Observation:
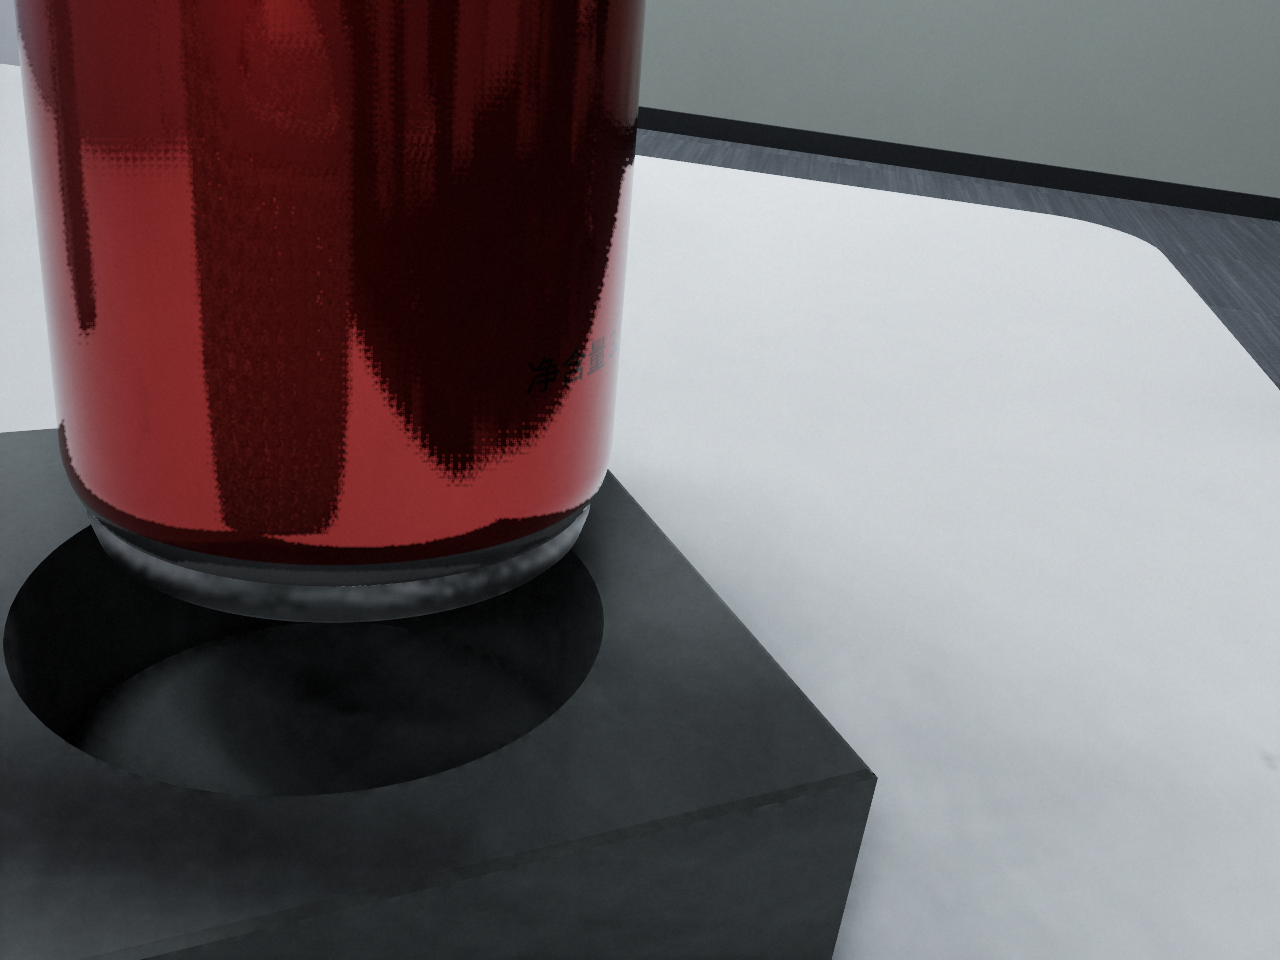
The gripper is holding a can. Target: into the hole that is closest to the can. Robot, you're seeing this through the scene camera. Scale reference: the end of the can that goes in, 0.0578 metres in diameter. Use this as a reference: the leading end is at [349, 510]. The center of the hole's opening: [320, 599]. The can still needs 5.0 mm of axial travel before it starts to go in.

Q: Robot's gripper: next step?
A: Tilt the can's upper end 5 degrees toward the camera, pivoting on its leading end. Shift the can 3.2 mm left and 10.3 mm toward the camera. Then push it straight in.
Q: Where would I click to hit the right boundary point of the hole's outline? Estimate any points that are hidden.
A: [599, 592]
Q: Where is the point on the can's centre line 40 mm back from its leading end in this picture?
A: [346, 148]
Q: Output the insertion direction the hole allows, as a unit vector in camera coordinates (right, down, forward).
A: [-0.11, 0.88, 0.46]
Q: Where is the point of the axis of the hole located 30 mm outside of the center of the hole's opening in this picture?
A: [317, 336]
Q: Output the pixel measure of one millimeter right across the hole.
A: 9.7
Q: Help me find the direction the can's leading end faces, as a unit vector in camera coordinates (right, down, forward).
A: [-0.08, 0.92, 0.38]
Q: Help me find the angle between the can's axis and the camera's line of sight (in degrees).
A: 65 degrees
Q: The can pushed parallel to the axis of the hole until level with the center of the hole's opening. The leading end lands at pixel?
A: [349, 549]
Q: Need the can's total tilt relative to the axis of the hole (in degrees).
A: 5 degrees
